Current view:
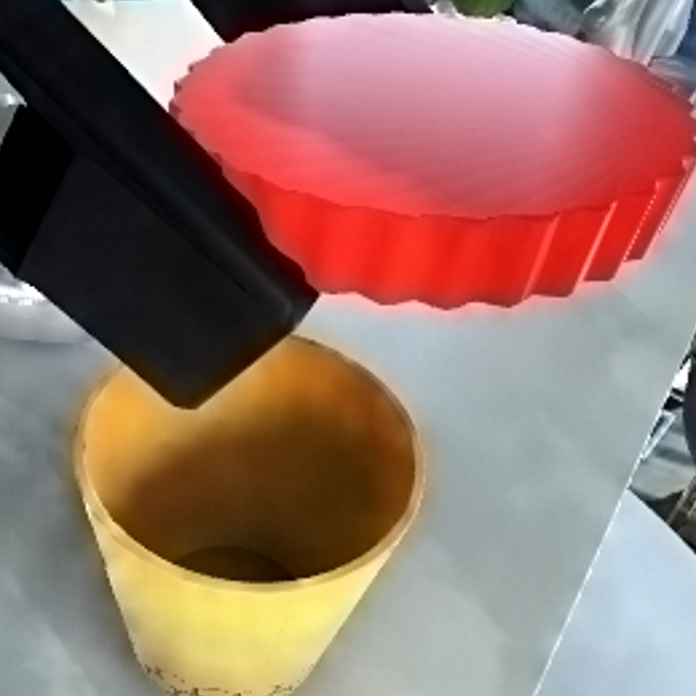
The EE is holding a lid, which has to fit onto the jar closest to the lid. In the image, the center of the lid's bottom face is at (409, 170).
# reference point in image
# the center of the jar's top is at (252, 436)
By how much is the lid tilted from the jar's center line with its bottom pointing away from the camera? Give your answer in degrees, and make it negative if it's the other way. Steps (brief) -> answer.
Bottom at (409, 170)
10 mm back along its center line: (429, 64)
If it were straight, that would be at (439, 65)
The difference has a component of 0.4 px away from the camera
At about 3.92 px/mm, that's 0.4 / 3.92 = 0.1 mm
Its top leans asin(0.1 / 10) = 1° that way, so its bottom points toward the camera
Answer: -1
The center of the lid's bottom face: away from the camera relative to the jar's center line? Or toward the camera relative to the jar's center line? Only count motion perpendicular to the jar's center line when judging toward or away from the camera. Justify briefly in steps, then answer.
Bottom at (409, 170), jar at (252, 436)
Gap along the axis ≈ 29.3 mm
Pushed straight on, it lands at (352, 374)
Its miss has a component of 80.8 px away from the camera
Scale that way ≈ 5.21 px/mm
Offset = 80.8 / 5.21 = 15.5 mm
Answer: away
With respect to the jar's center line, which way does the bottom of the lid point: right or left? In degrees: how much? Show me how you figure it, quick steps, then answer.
Bottom at (409, 170)
10 mm back along its center line: (429, 64)
If it were straight, that would be at (439, 65)
The difference has a component of 9.4 px left
At about 10.68 px/mm, that's 9.4 / 10.68 = 0.9 mm
Its top leans asin(0.9 / 10) = 5° that way, so its bottom points right
Answer: 5° right
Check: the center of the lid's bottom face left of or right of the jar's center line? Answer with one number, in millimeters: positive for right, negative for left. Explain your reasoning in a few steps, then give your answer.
Bottom at (409, 170), jar at (252, 436)
Gap along the axis ≈ 29.3 mm
Pushed straight on, it lands at (352, 374)
Its miss has a component of 85.3 px right
Scale that way ≈ 7.4 px/mm
Offset = 85.3 / 7.4 = 11.5 mm
Answer: +11.5
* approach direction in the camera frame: [-0.07, 0.61, 0.79]
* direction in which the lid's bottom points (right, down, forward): [0.01, 0.64, 0.77]
